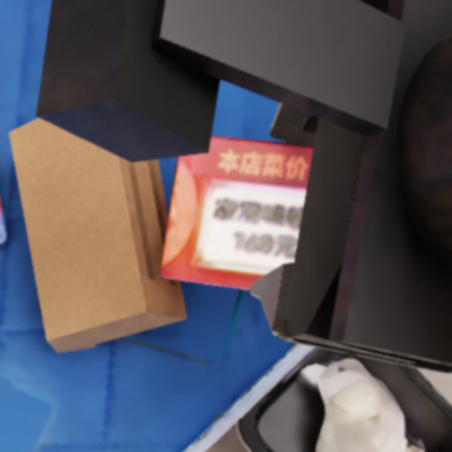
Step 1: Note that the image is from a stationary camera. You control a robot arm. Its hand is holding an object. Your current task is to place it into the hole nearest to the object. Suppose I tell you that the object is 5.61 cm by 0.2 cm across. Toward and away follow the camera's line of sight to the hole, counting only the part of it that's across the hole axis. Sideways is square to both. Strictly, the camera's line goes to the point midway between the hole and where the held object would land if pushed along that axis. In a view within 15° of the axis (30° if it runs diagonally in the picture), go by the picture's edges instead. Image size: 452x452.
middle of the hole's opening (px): (139, 207)
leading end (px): (170, 206)
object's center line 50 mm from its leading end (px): (295, 220)
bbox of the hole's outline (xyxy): [122, 132, 155, 280]
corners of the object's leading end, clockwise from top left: (179, 134), (180, 136), (160, 276), (159, 275)
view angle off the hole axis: 62.9°
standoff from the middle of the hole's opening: 11.8 mm
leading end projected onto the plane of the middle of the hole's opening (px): (145, 215)

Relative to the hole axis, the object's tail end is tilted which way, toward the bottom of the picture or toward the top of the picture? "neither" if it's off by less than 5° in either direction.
down

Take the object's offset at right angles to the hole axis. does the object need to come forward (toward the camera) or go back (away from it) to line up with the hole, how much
forward, 2.5 mm

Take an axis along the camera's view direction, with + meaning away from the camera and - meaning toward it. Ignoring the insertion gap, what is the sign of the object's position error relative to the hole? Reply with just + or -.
+

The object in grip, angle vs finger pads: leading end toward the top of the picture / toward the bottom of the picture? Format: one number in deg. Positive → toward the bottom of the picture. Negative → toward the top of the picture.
0.1

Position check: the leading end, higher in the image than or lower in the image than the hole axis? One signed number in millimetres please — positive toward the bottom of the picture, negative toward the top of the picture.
3.7

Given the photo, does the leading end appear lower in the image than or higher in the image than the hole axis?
lower

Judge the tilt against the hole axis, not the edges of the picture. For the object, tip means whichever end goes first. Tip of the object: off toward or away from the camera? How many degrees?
Toward, 6.1°
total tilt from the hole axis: 25.1°
